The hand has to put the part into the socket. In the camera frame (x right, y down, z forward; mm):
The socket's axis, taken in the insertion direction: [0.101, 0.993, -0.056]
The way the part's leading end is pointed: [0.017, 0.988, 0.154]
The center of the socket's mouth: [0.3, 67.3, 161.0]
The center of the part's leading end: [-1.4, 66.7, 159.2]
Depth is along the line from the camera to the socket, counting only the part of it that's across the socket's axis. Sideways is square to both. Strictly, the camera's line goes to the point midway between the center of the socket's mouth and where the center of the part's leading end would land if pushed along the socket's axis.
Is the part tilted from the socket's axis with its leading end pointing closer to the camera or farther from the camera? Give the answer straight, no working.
Farther

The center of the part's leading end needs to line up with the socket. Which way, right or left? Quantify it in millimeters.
2 mm right

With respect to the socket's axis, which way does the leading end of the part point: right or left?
Left

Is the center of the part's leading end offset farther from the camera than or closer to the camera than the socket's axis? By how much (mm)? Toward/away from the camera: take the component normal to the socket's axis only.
2 mm closer
